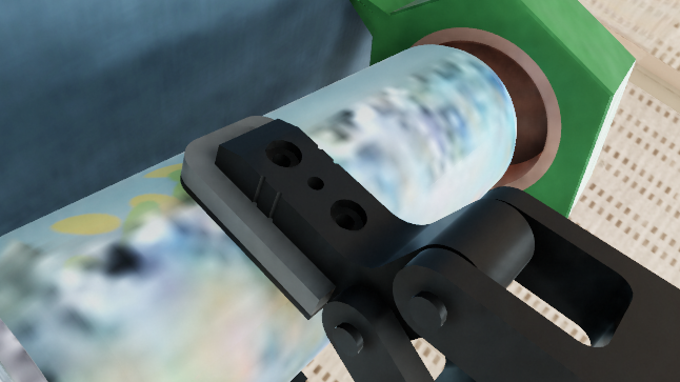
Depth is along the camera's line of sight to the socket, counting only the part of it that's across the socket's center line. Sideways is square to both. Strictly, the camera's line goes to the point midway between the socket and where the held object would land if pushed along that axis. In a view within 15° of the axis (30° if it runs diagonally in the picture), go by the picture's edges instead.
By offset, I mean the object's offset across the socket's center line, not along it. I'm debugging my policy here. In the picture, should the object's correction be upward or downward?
Downward

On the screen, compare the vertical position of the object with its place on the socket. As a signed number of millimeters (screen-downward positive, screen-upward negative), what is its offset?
-5 mm

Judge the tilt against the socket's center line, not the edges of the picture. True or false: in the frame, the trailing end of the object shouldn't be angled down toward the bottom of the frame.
False

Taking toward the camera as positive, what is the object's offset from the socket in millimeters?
-2 mm

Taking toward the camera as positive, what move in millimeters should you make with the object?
2 mm

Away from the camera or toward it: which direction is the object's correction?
Toward the camera.
